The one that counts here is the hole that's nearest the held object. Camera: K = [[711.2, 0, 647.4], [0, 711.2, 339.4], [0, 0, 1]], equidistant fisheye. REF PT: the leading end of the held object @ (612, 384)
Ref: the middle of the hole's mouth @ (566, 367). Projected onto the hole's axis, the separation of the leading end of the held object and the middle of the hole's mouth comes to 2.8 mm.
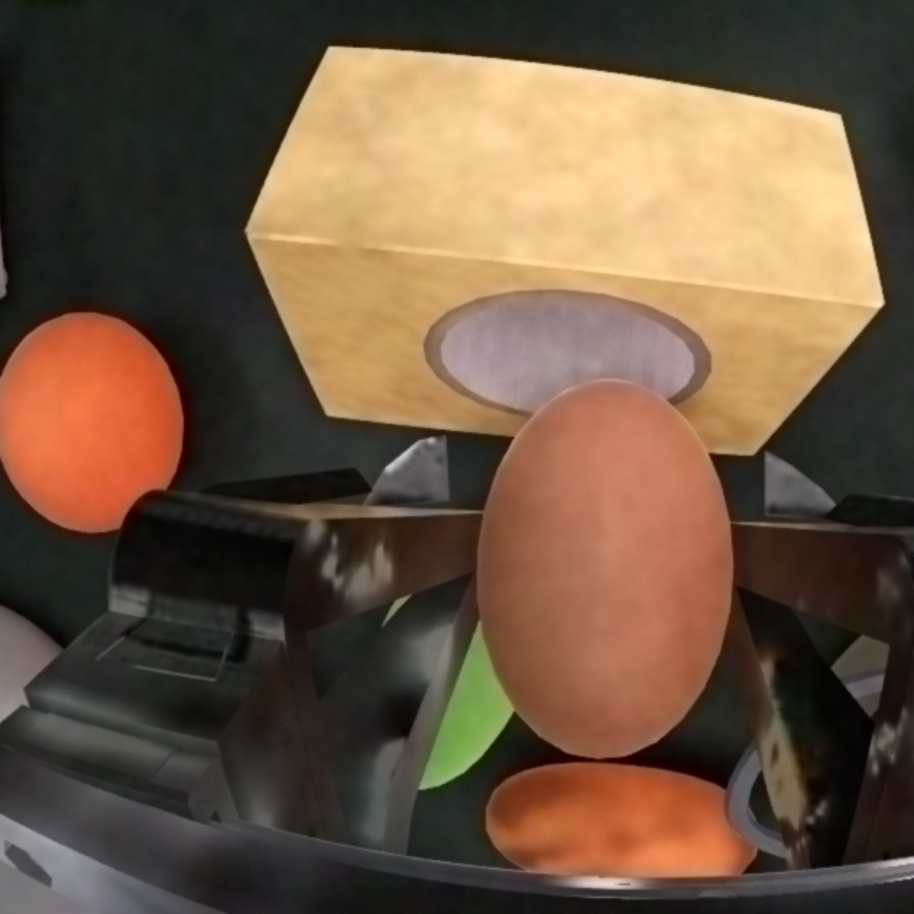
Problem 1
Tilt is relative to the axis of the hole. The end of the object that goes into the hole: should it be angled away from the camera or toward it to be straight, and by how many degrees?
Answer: Away from the camera, 5°

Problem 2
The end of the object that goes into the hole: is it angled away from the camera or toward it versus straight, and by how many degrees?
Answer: Toward the camera, 5°

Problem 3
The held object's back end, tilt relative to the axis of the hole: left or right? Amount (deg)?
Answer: 0°
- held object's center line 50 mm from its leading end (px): (603, 684)
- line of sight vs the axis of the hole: 62°
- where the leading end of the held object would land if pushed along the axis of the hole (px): (613, 370)
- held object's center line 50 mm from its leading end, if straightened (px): (605, 684)
